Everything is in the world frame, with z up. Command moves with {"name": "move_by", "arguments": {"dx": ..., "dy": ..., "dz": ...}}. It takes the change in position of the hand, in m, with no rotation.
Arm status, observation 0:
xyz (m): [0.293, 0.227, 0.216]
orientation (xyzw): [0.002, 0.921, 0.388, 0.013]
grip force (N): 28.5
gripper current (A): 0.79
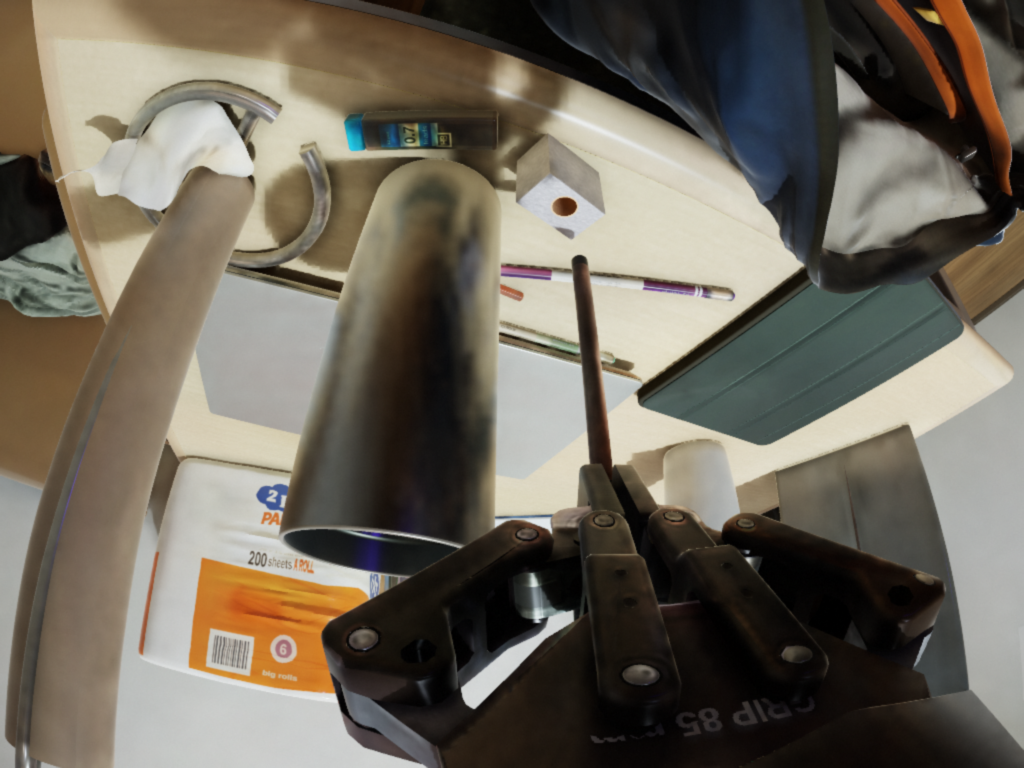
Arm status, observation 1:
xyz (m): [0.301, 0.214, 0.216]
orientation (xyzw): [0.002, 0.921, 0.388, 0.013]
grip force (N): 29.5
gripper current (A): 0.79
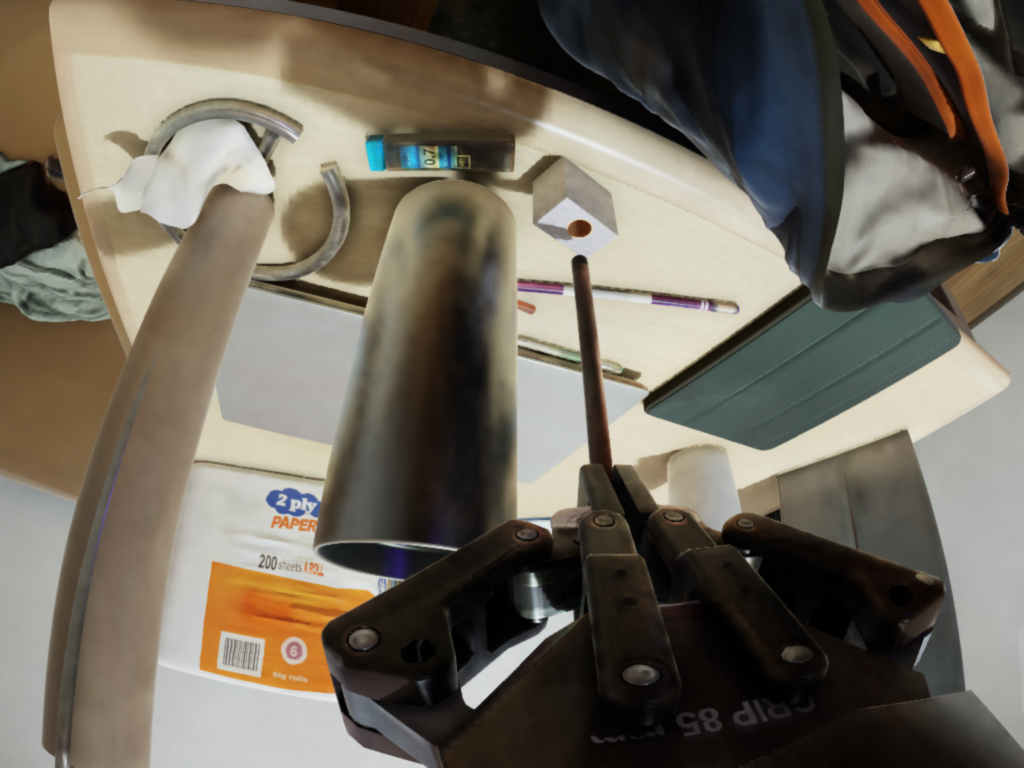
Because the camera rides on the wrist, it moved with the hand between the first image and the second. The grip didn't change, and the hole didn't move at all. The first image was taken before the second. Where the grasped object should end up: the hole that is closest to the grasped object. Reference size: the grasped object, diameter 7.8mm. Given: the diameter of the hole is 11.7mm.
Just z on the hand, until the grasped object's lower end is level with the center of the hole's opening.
{"name": "move_by", "arguments": {"dx": 0.000, "dy": 0.000, "dz": -0.018}}

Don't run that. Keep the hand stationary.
{"name": "move_by", "arguments": {"dx": 0.000, "dy": 0.000, "dz": 0.000}}
